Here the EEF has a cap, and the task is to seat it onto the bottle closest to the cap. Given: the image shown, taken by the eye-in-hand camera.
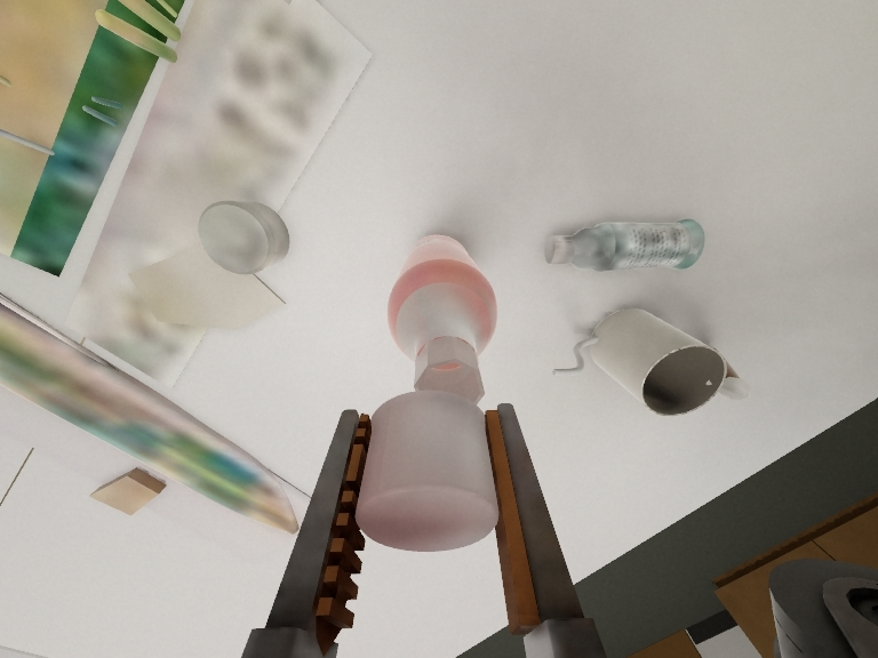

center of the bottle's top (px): (449, 390)
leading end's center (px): (429, 431)
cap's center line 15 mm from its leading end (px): (428, 488)
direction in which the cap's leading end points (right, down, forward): [-0.01, -0.57, 0.82]
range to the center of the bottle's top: 10.2 cm
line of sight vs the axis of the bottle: 34°
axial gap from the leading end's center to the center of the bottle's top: 22.2 mm
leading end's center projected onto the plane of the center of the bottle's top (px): (429, 385)

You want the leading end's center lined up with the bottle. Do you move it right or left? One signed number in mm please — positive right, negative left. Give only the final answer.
+6.8

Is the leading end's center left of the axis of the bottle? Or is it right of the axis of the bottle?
left

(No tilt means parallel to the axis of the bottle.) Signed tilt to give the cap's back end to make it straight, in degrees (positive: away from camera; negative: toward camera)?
-12°

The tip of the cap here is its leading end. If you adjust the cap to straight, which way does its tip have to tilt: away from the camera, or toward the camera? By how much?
Away from the camera, 12 degrees

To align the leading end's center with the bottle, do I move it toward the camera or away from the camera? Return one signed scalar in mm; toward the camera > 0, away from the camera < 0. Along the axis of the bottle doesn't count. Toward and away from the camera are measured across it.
-2.4

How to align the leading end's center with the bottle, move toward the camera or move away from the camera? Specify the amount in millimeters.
2.4 mm away
